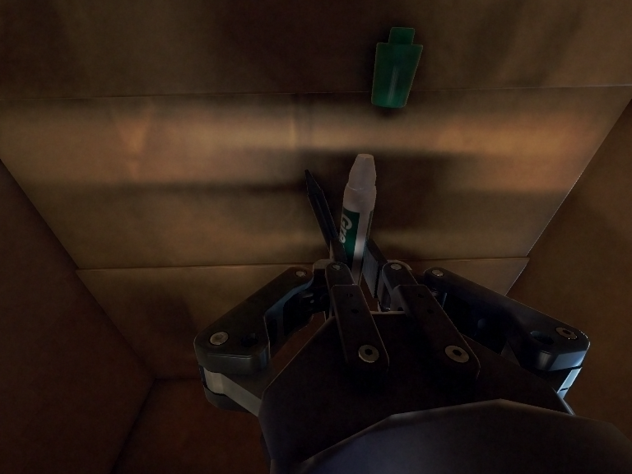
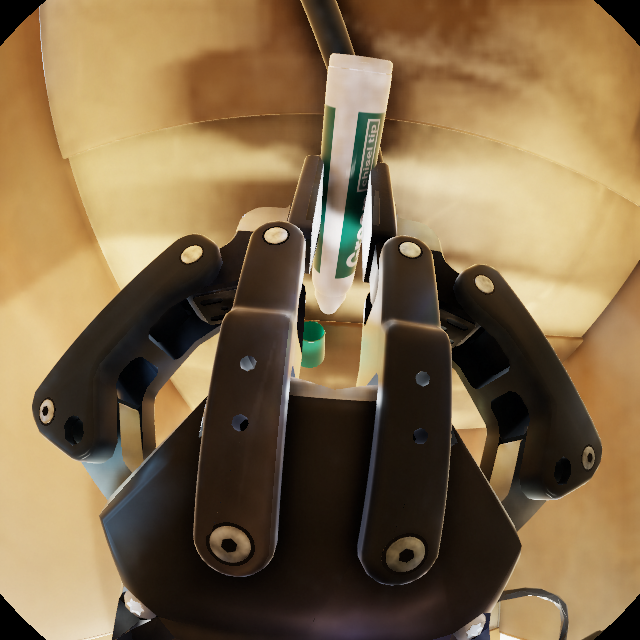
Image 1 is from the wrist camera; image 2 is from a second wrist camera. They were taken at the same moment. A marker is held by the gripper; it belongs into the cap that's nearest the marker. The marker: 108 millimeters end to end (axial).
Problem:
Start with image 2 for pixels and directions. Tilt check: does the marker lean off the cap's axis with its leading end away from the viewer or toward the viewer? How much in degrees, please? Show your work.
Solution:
Leading end at [328, 307]
50 mm back along its center line: [340, 220]
If it were straight, that would be at [340, 213]
The difference has a component of 5.9 px toward the viewer
At about 1.14 px/mm, that's 5.9 / 1.14 = 5.2 mm
Its tail end leans asin(5.2 / 50) = 6° that way, so its leading end points away from the viewer
So: 6° away

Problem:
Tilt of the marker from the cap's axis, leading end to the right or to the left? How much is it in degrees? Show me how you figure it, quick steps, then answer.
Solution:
Leading end at [328, 307]
50 mm back along its center line: [340, 220]
If it were straight, that would be at [340, 213]
The difference has a component of 0.1 px to the left
At about 2.68 px/mm, that's 0.1 / 2.68 = 0.0 mm
Its tail end leans asin(0.0 / 50) = 0° that way
So: 0°

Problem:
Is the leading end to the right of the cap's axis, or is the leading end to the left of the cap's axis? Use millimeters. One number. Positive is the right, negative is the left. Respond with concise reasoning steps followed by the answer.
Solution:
Leading end at [328, 307], cap at [310, 331]
Gap along the axis ≈ 23.8 mm
Pushed straight in, it lands at [324, 339]
Its miss has a component of 14.2 px to the right
Scale that way ≈ 1.81 px/mm
Offset = 14.2 / 1.81 = 7.8 mm
So: 7.8

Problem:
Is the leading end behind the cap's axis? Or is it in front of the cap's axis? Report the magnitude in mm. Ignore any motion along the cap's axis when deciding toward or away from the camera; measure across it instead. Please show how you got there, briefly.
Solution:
Image 2: leading end at [328, 307], cap at [310, 331]
Image 1: leading end at [365, 155], cap at [388, 103]
Let g be the gap along the axis, d the offset away from image 2's camera, and s the offset to the right in image 2
s ≈ 7.9 mm
In image 2 it looks 11.9 mm out along the axis: 0.66 g + 0.75 d - 0.03 s = 11.9
In image 1 it looks 24.7 mm out along the axis: 0.99 g - 0.17 d + 0.05 s = 24.7
Solving: g = 23.7 mm, d = -4.7 mm
So: 4.7 mm in front
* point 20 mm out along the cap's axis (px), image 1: [379, 145]
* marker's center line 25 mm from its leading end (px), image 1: [359, 199]
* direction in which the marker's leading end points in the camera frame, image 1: [0.04, -0.84, -0.53]
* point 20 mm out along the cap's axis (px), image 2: [312, 305]
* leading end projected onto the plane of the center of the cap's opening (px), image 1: [373, 105]
